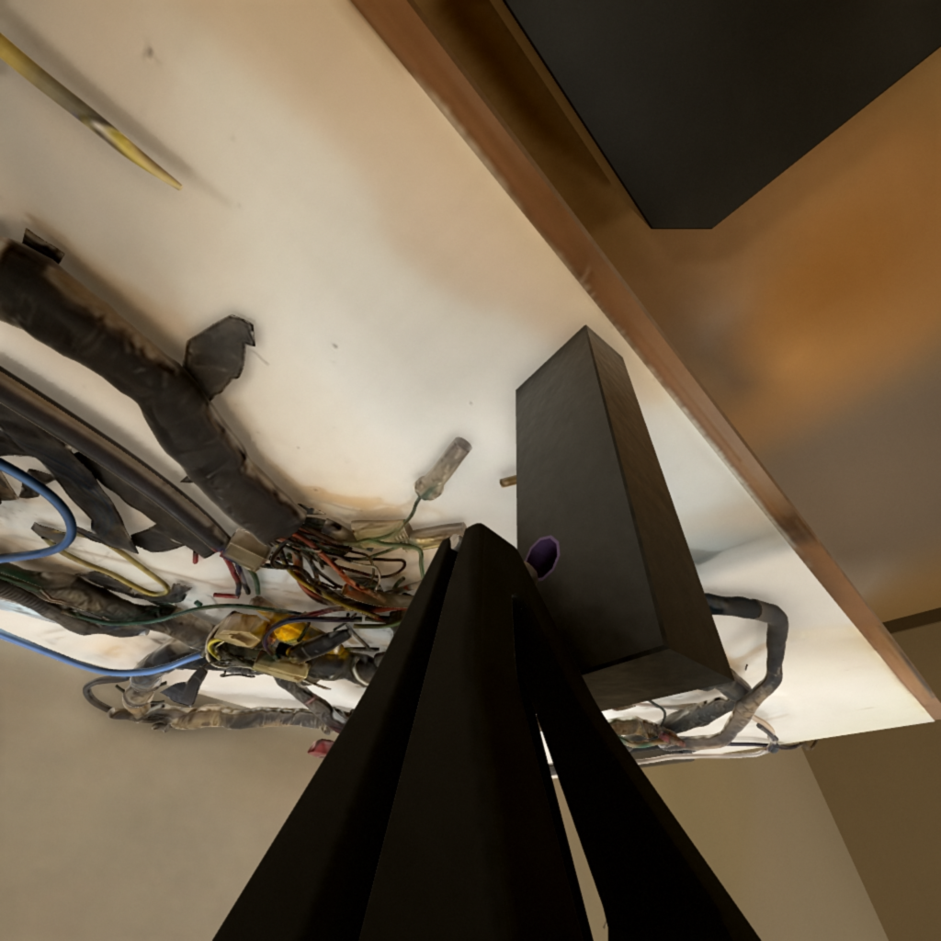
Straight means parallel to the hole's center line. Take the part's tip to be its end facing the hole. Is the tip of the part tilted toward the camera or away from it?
away
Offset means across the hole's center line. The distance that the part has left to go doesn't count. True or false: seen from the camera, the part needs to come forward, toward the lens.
False
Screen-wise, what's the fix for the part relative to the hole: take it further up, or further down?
Take it further up on the screen.
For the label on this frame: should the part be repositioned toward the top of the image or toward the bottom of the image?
Top
